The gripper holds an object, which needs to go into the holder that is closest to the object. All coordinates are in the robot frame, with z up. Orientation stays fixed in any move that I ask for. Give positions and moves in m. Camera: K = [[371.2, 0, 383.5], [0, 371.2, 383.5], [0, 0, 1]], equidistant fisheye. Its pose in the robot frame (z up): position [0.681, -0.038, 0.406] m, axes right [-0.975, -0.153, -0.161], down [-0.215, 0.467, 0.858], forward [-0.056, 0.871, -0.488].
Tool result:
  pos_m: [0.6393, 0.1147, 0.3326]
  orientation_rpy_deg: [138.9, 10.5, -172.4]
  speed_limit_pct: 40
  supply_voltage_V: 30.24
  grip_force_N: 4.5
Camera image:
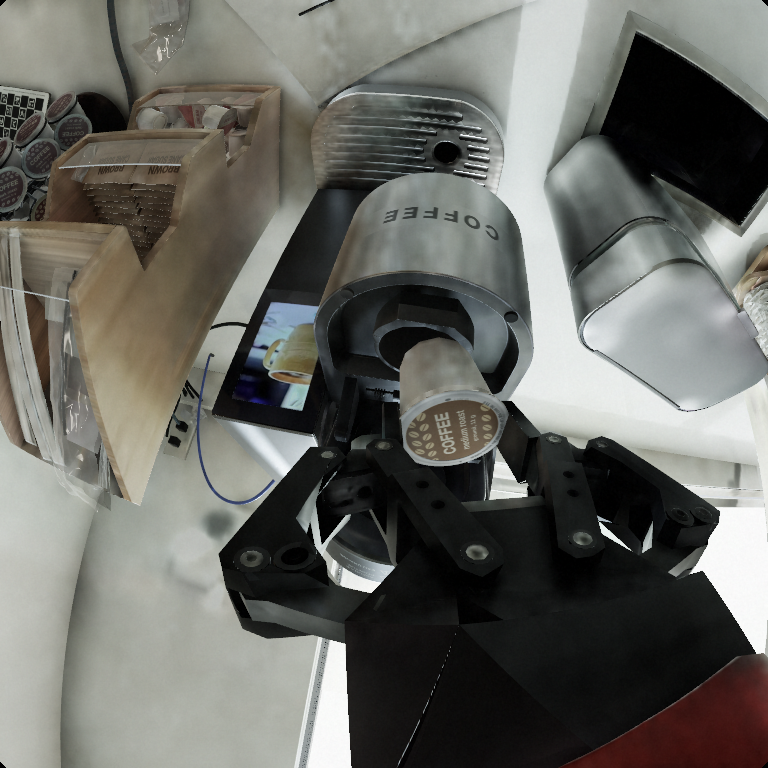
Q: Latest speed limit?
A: 40%
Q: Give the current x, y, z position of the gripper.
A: [0.6393, 0.1147, 0.3326]
